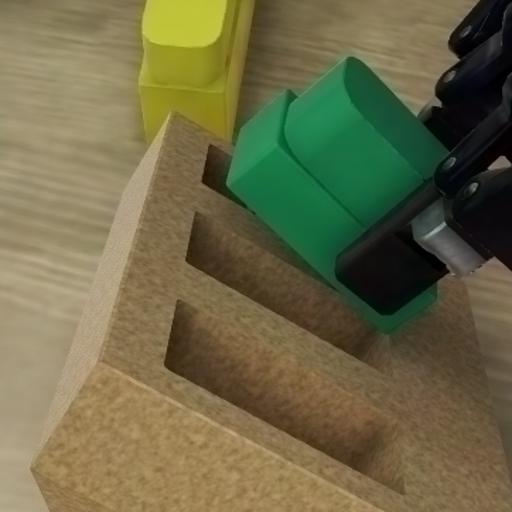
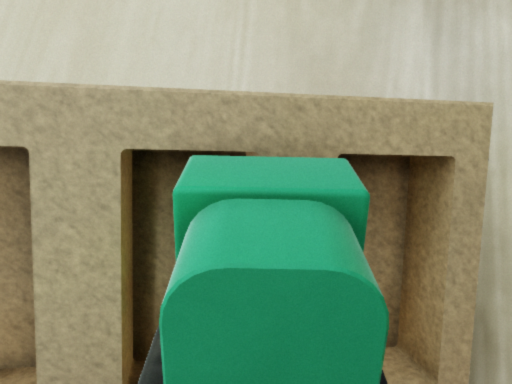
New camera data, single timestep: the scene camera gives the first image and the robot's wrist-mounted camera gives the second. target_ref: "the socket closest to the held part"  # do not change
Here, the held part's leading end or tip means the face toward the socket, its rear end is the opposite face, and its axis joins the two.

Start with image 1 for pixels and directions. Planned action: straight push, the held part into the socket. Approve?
Not yet. Swing the held part's rear end 16 degrees left and 5 degrees to the far side, pivoting on its leading end. Shift the held part 5.0 mm right and 15.2 mm to the near side. Then slide it straight in.

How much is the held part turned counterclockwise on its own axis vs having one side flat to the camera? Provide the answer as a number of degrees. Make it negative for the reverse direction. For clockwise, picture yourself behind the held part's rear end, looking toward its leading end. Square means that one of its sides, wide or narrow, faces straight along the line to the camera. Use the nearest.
22

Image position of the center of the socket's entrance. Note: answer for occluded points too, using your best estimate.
[292, 293]

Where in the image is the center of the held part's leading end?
[313, 231]

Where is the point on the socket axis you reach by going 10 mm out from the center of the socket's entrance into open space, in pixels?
[312, 264]

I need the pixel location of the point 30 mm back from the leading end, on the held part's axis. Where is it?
[396, 169]

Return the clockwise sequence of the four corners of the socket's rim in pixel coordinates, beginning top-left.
[195, 210], [387, 320], [393, 379], [184, 262]

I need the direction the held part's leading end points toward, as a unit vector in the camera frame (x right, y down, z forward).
[-0.71, 0.49, 0.51]

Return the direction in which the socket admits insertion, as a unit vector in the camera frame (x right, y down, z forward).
[-0.52, 0.72, 0.45]

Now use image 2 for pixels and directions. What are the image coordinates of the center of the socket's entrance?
[190, 281]

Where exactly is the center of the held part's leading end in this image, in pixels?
[264, 292]

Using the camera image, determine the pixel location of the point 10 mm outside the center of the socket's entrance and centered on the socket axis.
[191, 296]

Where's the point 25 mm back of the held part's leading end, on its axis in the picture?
[265, 378]

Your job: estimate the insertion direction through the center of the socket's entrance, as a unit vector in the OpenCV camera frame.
[-0.16, -0.12, 0.98]

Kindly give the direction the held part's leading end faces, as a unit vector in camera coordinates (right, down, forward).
[0.01, -0.36, 0.93]

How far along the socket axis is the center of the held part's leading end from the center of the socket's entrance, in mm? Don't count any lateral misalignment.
12.0 mm

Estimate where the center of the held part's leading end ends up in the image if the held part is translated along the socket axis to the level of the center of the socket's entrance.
[255, 275]

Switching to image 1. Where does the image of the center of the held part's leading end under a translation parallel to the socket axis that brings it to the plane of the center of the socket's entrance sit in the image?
[290, 265]

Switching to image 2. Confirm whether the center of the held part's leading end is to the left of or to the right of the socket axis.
Right

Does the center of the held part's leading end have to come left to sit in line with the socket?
Yes
